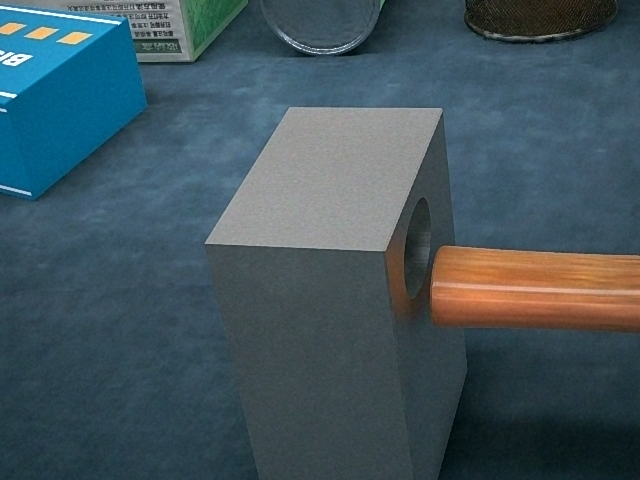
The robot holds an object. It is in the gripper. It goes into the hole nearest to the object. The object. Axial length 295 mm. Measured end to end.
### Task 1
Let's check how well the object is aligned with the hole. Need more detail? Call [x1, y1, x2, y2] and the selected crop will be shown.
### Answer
[280, 120, 640, 480]
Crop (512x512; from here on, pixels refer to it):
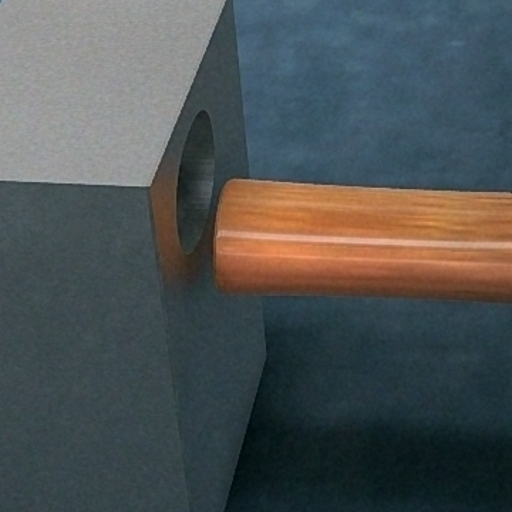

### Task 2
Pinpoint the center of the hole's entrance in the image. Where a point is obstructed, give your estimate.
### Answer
(196, 181)

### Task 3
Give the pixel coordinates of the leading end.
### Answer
(220, 236)

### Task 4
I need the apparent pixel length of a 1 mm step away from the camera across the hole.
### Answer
1.1

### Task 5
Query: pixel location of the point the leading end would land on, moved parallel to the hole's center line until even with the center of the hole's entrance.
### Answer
(203, 235)

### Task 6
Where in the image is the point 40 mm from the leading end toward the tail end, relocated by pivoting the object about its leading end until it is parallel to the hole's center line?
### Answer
(418, 246)

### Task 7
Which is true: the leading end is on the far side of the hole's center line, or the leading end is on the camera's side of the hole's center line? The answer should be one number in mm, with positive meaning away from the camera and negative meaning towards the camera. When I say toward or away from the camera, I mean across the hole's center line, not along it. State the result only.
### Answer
+9

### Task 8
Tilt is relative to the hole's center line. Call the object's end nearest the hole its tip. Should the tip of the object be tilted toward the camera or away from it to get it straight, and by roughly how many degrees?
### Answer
Away from the camera, 5°

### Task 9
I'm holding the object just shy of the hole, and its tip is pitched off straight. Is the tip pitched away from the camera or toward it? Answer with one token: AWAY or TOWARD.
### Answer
TOWARD
